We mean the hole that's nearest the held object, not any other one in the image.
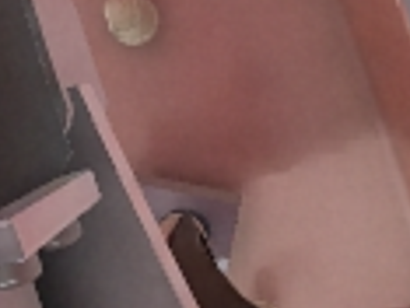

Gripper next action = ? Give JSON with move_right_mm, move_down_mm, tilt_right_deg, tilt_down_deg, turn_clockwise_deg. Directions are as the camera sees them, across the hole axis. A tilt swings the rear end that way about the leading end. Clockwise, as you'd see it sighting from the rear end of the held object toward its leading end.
{"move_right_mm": 0.5, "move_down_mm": 0.2, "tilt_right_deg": 2, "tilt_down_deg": 0, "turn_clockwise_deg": 0}
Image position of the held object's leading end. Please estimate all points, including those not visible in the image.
(181, 237)
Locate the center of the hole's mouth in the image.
(184, 234)
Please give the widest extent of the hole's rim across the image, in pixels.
54
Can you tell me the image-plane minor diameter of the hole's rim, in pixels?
51
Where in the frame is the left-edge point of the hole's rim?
(157, 233)
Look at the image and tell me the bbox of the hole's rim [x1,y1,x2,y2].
[158, 208, 211, 260]
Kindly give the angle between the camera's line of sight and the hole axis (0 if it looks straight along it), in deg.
13.3
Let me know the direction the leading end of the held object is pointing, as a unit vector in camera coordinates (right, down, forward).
[0.14, 0.04, 0.99]
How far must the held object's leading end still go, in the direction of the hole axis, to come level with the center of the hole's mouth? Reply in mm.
Hard to tell when looking along the axis: probably 0 to 19 mm. A look from the side would settle it.
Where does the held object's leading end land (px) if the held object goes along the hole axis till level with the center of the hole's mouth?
(182, 233)
